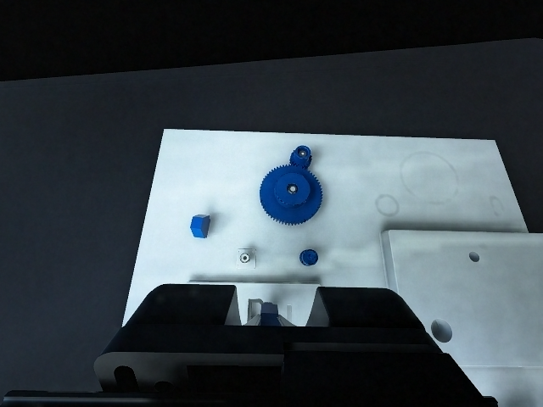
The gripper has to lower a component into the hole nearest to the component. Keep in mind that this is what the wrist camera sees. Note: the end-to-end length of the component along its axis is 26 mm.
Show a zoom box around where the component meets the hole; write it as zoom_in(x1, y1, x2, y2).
zoom_in(220, 260, 320, 360)
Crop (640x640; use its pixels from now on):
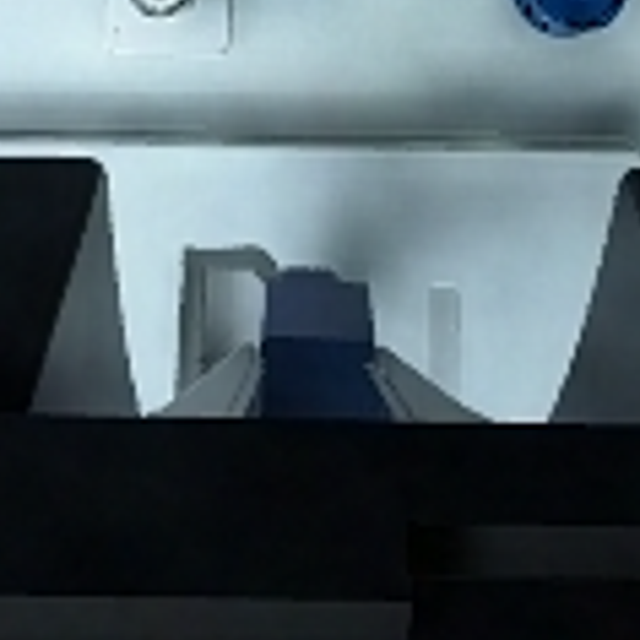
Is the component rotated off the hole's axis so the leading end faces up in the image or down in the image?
Up
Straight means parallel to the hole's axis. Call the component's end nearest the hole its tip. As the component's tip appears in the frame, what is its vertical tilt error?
Tip tilted up
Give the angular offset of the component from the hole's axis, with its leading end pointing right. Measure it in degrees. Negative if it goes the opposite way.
0
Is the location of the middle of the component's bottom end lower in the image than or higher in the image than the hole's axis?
Higher
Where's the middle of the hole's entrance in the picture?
(235, 346)
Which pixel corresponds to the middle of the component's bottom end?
(311, 338)
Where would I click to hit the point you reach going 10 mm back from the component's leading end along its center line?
(312, 374)
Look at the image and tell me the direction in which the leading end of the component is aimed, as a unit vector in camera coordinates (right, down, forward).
[-0.02, 0.12, 0.99]
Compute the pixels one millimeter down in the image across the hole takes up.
8.7
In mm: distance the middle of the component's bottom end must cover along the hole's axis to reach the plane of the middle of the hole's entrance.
Unclear from nearly end-on: probably 0 to 13 mm. A side view would help.
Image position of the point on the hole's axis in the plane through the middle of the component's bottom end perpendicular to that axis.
(232, 362)
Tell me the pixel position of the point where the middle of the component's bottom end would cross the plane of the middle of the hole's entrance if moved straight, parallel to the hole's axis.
(311, 323)
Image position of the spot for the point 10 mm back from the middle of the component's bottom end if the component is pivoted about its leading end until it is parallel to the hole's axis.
(313, 357)
